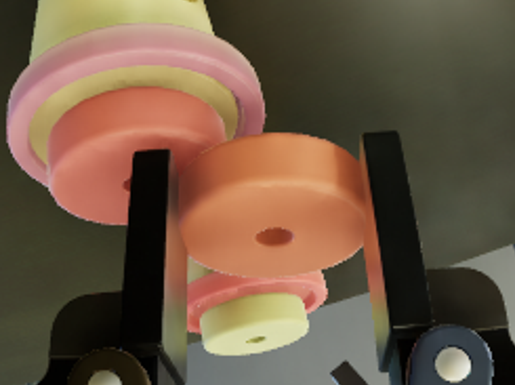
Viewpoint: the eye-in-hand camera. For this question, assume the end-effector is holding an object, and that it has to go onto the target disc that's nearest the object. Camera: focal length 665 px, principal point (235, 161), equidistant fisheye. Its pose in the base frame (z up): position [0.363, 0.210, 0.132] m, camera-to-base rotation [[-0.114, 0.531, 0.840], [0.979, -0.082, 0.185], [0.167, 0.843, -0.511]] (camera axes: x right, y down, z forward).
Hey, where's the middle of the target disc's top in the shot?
(140, 185)

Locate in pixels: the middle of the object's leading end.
(271, 188)

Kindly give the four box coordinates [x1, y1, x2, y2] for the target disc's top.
[48, 132, 232, 227]

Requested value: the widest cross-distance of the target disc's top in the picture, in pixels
184

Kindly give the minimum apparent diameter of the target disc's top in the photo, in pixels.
93

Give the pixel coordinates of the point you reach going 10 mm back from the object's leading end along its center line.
(274, 233)

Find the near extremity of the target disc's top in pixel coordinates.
(123, 134)

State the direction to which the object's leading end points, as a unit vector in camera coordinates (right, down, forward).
[-0.01, -0.82, 0.58]

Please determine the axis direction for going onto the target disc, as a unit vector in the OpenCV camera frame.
[-0.17, -0.84, 0.51]

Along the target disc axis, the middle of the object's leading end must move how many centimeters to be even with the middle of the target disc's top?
0.60 cm

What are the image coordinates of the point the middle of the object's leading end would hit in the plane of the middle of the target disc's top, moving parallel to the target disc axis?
(265, 162)

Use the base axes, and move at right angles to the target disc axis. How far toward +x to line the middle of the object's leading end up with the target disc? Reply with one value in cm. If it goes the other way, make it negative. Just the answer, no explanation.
0.47

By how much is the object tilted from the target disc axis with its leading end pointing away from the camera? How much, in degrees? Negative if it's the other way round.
5

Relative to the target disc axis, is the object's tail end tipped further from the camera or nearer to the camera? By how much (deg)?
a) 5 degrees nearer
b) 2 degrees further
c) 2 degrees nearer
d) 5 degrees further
a

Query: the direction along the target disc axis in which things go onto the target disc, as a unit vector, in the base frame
[0.00, 0.00, -1.00]

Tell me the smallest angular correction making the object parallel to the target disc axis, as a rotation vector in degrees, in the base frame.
[-9, 3, 0]

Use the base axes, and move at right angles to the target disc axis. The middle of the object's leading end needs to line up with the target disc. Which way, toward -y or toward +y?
-y
